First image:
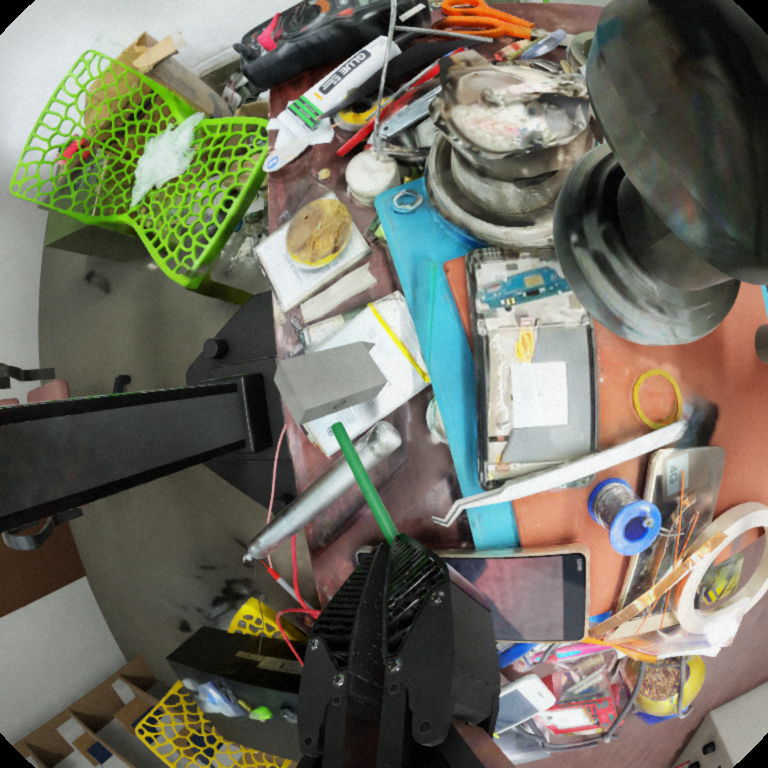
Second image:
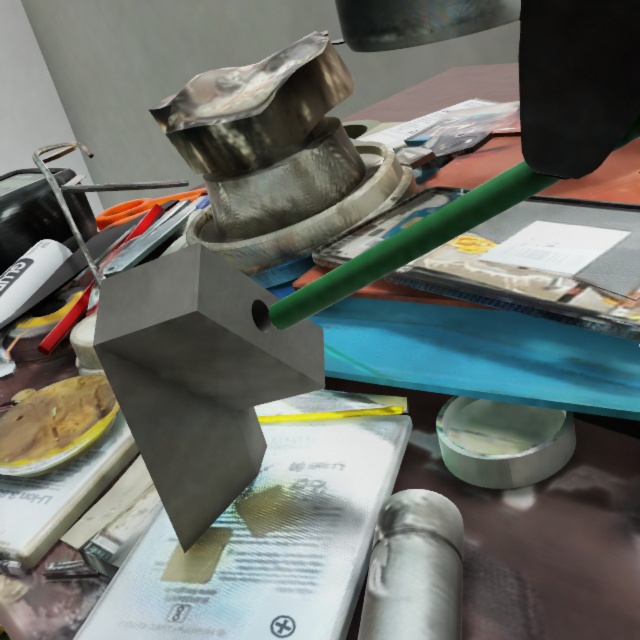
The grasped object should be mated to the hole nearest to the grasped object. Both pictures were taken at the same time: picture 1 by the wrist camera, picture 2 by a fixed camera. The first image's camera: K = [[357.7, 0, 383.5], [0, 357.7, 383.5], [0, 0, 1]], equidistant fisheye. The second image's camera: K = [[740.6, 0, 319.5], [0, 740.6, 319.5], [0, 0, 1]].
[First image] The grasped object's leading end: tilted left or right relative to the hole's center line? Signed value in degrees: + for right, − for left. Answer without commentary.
4

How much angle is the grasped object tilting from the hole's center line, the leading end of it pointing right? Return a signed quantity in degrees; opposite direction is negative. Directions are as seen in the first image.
4

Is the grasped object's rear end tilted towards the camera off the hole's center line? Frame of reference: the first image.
Yes

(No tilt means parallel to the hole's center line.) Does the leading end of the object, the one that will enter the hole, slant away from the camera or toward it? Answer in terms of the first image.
away

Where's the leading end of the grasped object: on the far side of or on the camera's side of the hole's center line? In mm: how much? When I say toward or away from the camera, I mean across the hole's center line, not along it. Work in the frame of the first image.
1.9 mm to the far side

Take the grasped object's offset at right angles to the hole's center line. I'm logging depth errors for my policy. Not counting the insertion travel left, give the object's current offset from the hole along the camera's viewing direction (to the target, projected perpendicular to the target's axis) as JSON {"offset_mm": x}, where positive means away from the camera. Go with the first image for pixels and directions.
{"offset_mm": 1.9}

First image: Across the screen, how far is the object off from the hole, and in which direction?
6.9 mm to the left
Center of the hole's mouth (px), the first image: (339, 404)
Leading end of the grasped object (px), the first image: (336, 424)
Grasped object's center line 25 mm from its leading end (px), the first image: (356, 465)
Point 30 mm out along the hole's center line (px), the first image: (369, 453)
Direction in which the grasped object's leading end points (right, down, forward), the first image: [-0.45, -0.76, 0.47]
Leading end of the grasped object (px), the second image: (277, 318)
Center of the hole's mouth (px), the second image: (261, 315)
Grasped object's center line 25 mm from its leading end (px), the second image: (365, 268)
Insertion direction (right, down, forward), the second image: [-0.85, 0.26, 0.46]
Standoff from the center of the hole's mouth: 7.9 mm
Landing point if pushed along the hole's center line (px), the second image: (248, 327)
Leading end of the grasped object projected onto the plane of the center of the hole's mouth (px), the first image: (329, 412)

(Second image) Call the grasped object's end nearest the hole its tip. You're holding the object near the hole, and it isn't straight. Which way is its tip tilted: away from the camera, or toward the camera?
away

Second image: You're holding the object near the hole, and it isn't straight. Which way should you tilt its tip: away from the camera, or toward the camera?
toward

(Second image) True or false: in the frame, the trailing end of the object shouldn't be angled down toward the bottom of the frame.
False

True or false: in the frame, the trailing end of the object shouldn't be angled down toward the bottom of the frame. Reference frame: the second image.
False
